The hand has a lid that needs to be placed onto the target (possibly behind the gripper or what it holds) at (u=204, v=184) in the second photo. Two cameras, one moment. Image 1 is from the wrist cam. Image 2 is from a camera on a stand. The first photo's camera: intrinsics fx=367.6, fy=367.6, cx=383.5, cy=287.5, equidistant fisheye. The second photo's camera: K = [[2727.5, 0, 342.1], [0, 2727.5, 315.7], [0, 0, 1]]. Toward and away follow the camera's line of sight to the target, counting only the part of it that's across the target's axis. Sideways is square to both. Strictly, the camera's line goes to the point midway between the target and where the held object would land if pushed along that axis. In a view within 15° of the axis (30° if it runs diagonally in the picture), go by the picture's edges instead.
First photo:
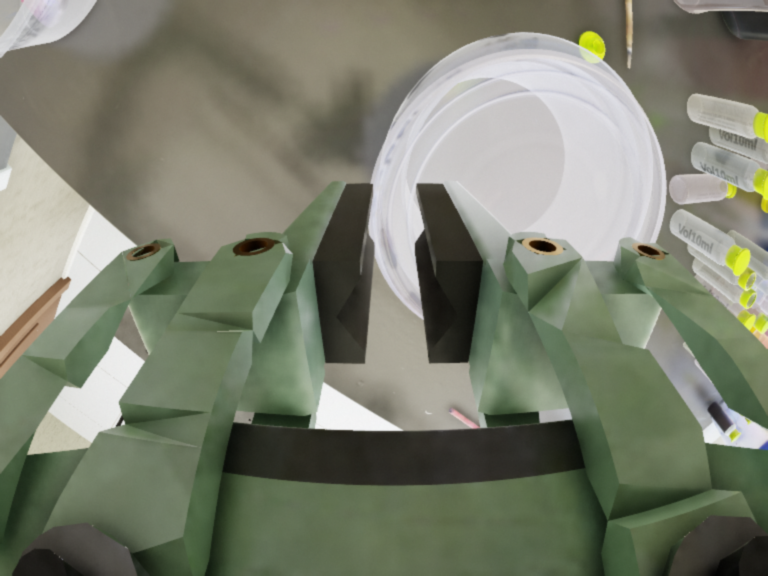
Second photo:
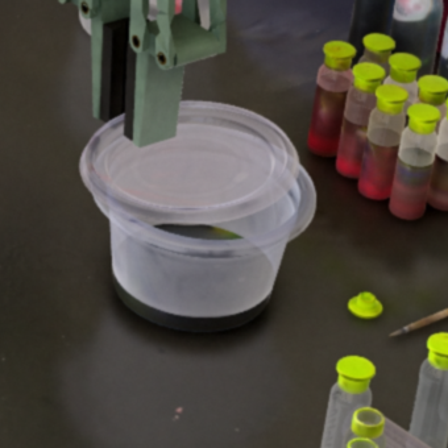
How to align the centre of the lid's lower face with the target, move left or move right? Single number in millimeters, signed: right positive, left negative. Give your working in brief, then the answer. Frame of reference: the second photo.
Leading end at [189, 165], target at [204, 184]
Gap along the axis ≈ 8.4 mm
Pushed straight on, it lands at [187, 181]
Its miss has a component of 16.8 px left
Scale that way ≈ 2.17 px/mm
Offset = 16.8 / 2.17 = 7.7 mm
Final answer: 7.7
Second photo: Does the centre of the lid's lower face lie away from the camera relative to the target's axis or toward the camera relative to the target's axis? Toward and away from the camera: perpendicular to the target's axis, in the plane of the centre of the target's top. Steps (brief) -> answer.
The second photo: leading end at [189, 165], target at [204, 184]
The first photo: leading end at [533, 218], target at [539, 194]
Let g be the gap along the axis, d the offset away from the second photo's camera, and s the offset to the right in the second photo
s ≈ -7.8 mm
In the second photo it looks 7.5 mm out along the axis: 0.84 g + 0.55 d = 7.5
In the first photo it looks 2.2 mm out along the axis: 0.53 g - 0.83 d + 0.2 s = 2.2
Solving: g = 8.4 mm, d = 0.8 mm
Final answer: Away
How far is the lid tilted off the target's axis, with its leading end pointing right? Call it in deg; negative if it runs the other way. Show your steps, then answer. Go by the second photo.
Leading end at [189, 165]
10 mm back along its center line: [189, 147]
If it were straight, that would be at [192, 147]
The difference has a component of 2.5 px left
At about 2.19 px/mm, that's 2.5 / 2.19 = 1.1 mm
Its tail end leans asin(1.1 / 10) = 6° that way, so its leading end points right
Final answer: 6
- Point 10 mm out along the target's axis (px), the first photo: [553, 203]
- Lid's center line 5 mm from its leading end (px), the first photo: [538, 225]
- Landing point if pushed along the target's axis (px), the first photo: [522, 209]
